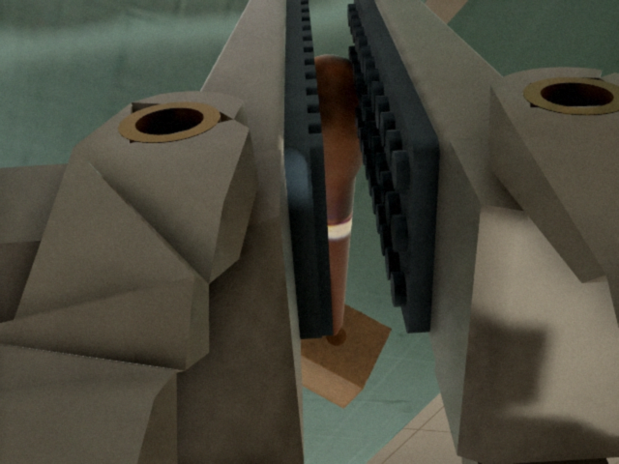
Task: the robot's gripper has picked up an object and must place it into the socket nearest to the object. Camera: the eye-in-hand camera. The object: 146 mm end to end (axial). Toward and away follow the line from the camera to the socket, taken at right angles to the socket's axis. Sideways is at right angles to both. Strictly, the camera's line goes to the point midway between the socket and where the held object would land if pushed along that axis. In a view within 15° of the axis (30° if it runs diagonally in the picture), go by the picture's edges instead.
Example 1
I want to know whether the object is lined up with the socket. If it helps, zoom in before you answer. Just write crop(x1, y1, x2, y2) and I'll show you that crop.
crop(270, 280, 370, 380)
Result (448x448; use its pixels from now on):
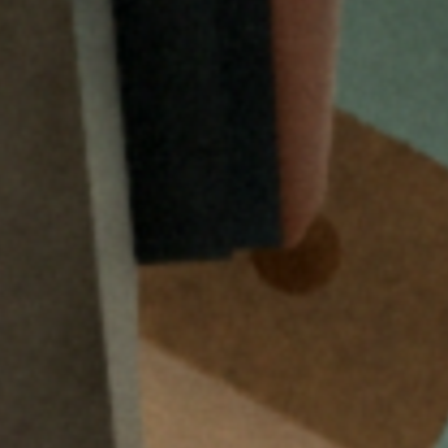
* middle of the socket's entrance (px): (295, 249)
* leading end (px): (281, 227)
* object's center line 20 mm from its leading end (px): (280, 157)
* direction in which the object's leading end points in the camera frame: [0.04, 0.39, 0.92]
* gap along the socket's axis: 16.3 mm
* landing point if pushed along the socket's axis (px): (254, 278)
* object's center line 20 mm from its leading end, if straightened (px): (318, 153)
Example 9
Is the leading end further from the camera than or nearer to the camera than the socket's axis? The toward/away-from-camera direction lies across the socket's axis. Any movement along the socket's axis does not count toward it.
nearer
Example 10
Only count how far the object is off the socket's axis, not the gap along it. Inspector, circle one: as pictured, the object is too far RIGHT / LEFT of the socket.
Left
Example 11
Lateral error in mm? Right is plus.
-1.9 mm
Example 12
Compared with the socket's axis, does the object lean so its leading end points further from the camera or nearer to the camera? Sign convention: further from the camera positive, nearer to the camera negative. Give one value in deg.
4
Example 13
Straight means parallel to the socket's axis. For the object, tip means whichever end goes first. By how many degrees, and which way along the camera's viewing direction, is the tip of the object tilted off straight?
4° away from the camera
